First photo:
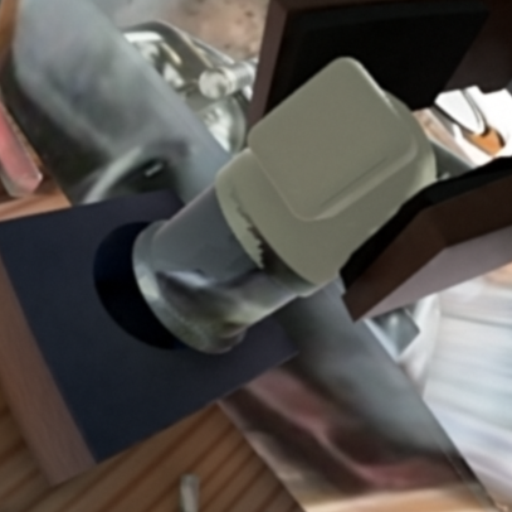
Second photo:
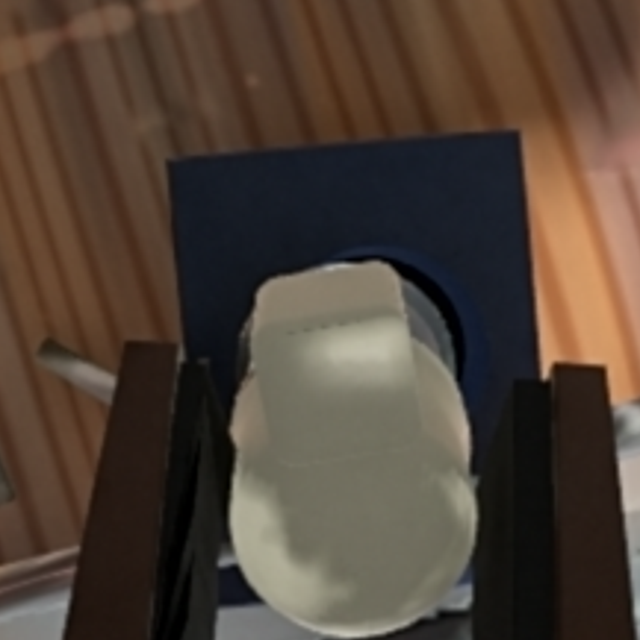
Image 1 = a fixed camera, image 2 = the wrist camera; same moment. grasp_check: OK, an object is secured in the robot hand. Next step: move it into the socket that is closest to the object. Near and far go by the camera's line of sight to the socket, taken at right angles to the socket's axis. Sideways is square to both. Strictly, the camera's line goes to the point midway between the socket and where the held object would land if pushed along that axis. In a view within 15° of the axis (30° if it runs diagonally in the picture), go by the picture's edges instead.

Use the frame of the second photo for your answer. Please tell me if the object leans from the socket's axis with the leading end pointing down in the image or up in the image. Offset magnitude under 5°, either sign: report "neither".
Up
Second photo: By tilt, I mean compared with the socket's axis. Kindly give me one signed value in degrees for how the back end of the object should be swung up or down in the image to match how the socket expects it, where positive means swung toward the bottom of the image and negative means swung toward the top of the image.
-19°
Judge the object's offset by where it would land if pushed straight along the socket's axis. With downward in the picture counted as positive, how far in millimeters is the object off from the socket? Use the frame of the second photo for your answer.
+1 mm
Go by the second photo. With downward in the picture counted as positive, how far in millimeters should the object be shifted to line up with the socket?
-1 mm
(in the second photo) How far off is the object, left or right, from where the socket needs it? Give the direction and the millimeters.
4 mm left
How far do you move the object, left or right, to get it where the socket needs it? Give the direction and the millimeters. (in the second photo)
4 mm right
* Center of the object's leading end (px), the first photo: (190, 287)
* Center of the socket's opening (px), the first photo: (162, 281)
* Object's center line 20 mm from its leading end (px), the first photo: (284, 218)
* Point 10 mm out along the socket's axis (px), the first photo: (188, 251)
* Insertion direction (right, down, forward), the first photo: [-0.49, 0.51, 0.71]
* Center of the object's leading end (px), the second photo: (345, 367)
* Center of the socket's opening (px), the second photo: (379, 356)
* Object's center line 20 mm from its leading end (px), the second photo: (349, 442)
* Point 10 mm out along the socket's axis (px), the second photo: (384, 359)
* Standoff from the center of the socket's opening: 5 mm
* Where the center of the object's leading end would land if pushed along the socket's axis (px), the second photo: (344, 365)
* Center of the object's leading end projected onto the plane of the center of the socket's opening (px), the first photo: (177, 300)
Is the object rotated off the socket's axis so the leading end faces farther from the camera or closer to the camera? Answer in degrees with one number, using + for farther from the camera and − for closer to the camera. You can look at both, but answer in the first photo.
-17
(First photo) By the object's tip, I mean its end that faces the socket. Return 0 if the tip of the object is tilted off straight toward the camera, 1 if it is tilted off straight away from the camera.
0
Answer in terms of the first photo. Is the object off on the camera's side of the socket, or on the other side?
the camera's side
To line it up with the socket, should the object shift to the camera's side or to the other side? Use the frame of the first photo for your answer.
the other side
